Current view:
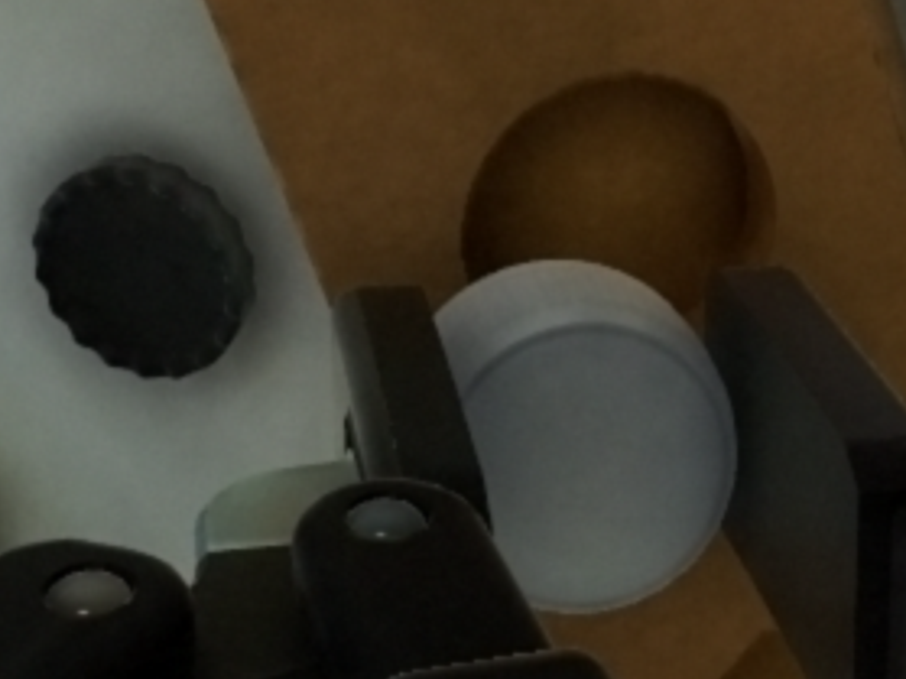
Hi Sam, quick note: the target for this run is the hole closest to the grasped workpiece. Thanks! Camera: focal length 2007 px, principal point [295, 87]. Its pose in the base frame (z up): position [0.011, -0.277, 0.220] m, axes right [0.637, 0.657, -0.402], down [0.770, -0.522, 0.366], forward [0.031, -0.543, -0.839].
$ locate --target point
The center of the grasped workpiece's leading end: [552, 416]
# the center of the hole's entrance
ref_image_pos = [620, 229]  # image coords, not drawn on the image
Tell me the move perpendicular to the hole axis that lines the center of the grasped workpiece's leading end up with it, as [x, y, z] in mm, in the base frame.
[-2.5, 13.4, -6.8]
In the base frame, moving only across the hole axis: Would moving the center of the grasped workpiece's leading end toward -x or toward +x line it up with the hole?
-x
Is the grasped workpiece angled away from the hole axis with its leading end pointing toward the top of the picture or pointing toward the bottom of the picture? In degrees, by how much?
5° down
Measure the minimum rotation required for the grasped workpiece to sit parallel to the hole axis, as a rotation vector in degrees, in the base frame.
[1, 5, -3]
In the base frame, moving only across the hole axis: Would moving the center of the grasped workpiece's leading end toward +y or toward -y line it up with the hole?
+y
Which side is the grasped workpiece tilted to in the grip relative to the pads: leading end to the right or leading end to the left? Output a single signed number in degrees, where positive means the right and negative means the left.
0
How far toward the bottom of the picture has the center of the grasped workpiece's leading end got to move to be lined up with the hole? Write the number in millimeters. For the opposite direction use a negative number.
-11.5
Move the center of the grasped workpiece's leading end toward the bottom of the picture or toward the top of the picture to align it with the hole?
up
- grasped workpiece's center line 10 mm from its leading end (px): [577, 456]
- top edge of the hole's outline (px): [627, 72]
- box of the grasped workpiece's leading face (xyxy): [392, 259, 711, 570]
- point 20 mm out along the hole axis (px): [686, 304]
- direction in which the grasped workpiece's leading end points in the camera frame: [-0.07, -0.16, 0.98]
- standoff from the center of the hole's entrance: 15.6 mm
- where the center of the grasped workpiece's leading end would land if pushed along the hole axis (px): [512, 349]
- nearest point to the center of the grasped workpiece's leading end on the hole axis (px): [671, 286]
